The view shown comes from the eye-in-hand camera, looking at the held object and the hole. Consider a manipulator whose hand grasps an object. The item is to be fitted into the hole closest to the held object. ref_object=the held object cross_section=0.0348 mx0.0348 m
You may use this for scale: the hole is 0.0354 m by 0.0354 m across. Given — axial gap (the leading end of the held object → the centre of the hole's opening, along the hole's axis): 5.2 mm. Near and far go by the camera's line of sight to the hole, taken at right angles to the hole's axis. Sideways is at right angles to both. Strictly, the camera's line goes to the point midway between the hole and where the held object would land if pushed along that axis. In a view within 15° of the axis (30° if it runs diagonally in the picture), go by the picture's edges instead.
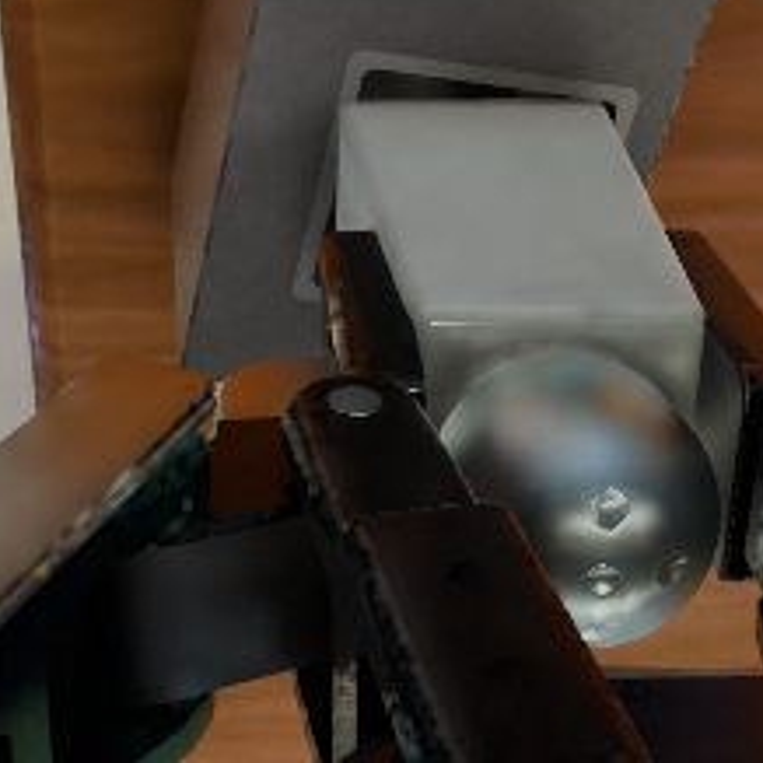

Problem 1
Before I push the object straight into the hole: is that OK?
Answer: Not yet. Swing the object's rear end 10° away from the camera, pivoting on its leading end. Twist it 10° clockwise, as seen from its rear end. Then guide it straight in.

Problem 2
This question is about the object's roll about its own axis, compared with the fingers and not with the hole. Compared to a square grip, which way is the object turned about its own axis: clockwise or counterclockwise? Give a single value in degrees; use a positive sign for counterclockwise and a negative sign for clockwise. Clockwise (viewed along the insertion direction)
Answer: -1
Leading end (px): (464, 219)
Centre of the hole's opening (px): (460, 197)
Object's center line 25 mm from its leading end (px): (495, 300)
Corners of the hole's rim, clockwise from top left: (365, 67), (620, 103), (547, 315), (310, 287)
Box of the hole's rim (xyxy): [310, 67, 620, 315]
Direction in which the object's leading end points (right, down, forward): [0.01, -0.33, 0.94]
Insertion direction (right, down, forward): [-0.04, -0.48, 0.87]
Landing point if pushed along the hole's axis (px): (457, 199)
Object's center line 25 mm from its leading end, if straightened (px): (504, 330)
